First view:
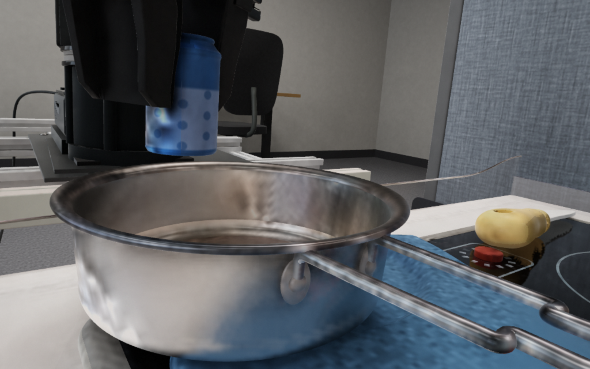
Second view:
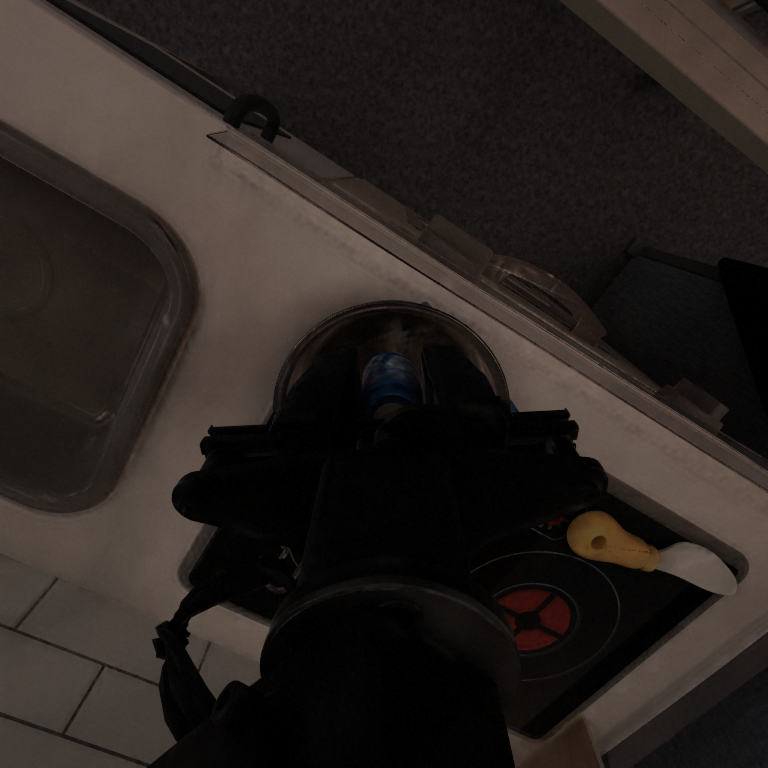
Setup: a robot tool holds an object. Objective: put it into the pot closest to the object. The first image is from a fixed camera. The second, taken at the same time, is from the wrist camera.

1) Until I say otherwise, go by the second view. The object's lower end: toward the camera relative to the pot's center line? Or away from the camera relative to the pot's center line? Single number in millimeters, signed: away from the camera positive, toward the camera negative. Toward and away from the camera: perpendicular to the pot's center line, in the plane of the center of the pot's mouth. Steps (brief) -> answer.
The second view: leading end at (391,377), pot at (390,417)
The first view: leading end at (181,151), pot at (239,188)
Let g be the gap along the axis, d the offset away from the second view's camera, and s the offset to the right in the second view
s ≈ -0.3 mm
In the second view it looks -15.1 mm out along the axis: 0.46 g + 0.89 d = -15.1
In the first view it looks 11.0 mm out along the axis: 0.97 g - 0.12 d + 0.19 s = 11.0
Solving: g = 8.7 mm, d = -21.5 mm
Answer: -21.5
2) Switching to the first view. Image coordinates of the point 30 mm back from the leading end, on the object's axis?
(184,52)
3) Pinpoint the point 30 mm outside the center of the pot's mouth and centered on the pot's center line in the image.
(243,85)
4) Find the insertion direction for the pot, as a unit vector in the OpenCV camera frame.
[-0.07, 0.98, 0.21]
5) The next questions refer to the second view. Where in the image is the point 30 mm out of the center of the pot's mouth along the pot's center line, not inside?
(390,455)
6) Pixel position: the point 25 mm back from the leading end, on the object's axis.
(391,406)
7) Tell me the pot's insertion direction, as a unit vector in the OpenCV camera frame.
[0.02, -0.40, 0.92]
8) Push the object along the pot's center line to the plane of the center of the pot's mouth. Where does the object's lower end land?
(391,369)
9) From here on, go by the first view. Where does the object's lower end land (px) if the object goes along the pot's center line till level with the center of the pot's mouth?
(181,178)
